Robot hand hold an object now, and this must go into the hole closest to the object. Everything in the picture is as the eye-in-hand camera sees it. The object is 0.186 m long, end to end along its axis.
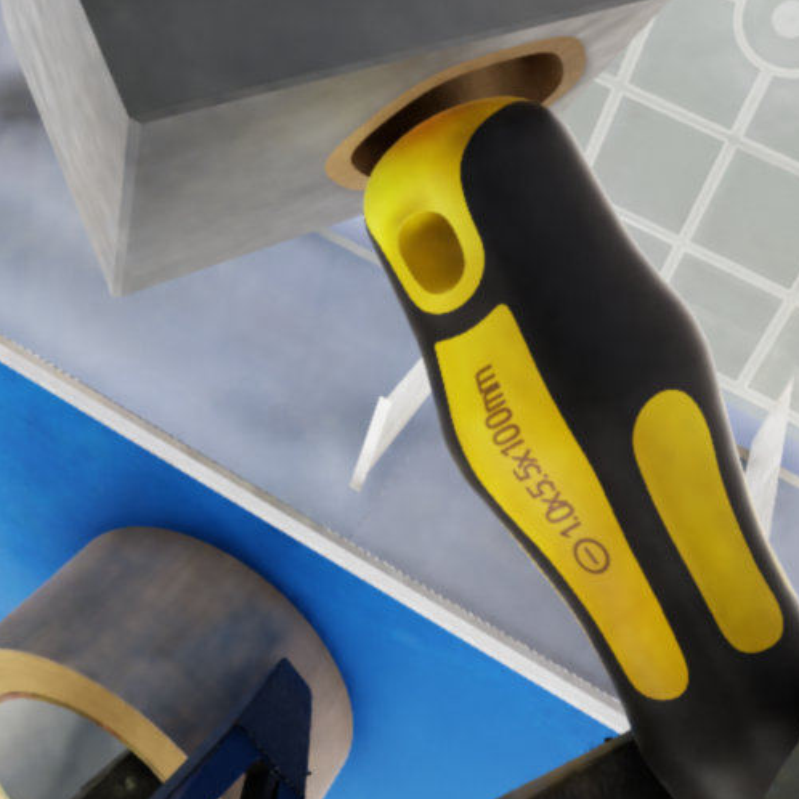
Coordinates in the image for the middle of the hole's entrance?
[461, 119]
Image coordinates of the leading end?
[440, 122]
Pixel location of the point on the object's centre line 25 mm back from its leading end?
[547, 333]
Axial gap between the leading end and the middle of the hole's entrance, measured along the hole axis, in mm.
0.8 mm
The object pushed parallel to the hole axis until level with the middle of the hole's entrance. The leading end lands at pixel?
[437, 116]
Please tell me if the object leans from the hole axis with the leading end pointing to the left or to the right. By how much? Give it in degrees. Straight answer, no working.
0.4° left
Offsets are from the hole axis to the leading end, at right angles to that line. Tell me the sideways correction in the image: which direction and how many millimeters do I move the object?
Right, 2.2 mm
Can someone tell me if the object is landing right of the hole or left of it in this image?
It's landing left of it.
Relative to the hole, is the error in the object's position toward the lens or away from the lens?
Toward the lens
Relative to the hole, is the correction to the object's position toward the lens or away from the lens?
Away from the lens
